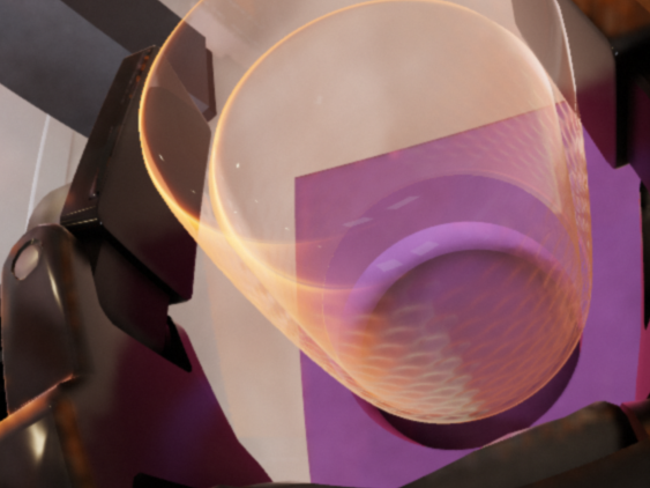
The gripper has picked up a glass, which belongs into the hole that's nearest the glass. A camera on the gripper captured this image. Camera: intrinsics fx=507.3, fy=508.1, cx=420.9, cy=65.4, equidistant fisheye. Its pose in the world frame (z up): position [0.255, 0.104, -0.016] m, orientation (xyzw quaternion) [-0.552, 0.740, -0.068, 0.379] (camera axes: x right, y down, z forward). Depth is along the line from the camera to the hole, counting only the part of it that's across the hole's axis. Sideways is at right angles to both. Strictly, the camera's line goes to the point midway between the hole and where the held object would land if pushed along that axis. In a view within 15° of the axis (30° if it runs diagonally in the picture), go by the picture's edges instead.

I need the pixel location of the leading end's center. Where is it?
(448, 285)

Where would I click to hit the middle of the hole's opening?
(456, 328)

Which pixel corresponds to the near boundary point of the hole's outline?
(519, 432)

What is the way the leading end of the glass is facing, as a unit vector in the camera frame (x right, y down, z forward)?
[0.21, 0.70, 0.68]

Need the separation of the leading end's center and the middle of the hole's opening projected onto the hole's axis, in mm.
28 mm

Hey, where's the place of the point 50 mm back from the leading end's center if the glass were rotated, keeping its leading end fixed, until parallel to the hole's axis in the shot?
(399, 192)

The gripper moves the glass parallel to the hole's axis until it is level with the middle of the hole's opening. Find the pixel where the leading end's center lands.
(464, 315)

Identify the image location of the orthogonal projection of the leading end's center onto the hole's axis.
(438, 300)

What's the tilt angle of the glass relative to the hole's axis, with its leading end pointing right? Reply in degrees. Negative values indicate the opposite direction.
-1

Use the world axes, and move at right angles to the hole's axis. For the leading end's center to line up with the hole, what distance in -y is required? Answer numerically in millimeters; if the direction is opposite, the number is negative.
-3

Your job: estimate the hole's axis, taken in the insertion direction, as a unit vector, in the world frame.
[-0.14, 0.28, -0.95]

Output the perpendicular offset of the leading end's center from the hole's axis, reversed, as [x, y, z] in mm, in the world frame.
[-3.9, 2.8, 1.4]

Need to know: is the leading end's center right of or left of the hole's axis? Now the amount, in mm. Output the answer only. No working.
Right, 4 mm

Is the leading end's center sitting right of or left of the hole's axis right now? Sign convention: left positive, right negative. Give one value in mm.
-4

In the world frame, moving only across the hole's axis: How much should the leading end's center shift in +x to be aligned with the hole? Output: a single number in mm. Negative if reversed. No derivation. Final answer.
-4

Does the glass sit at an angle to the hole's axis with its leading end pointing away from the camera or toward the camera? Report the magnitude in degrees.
Away, 1°

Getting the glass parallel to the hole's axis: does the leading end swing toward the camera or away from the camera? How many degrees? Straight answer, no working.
Toward, 1°

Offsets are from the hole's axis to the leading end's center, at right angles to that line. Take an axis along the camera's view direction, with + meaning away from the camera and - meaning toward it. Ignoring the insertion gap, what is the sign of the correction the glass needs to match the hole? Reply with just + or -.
-

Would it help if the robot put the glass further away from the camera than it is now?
No
